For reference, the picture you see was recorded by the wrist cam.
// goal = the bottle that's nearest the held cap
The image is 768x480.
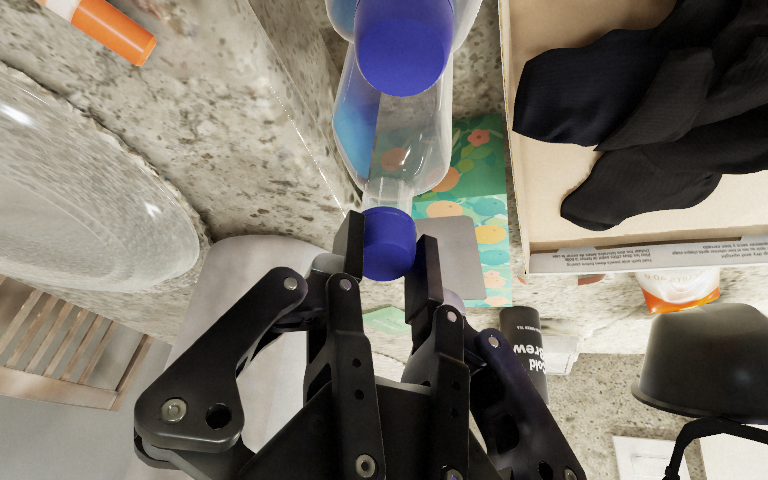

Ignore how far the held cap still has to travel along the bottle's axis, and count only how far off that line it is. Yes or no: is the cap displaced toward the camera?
Yes
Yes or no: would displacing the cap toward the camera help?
No
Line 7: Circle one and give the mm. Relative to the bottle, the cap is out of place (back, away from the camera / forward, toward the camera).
Forward, toward the camera, 2.2 mm
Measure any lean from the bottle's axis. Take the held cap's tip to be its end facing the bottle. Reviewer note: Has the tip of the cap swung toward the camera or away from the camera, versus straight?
The tip has swung 16° away from the camera.
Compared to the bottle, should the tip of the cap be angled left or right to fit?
Right.
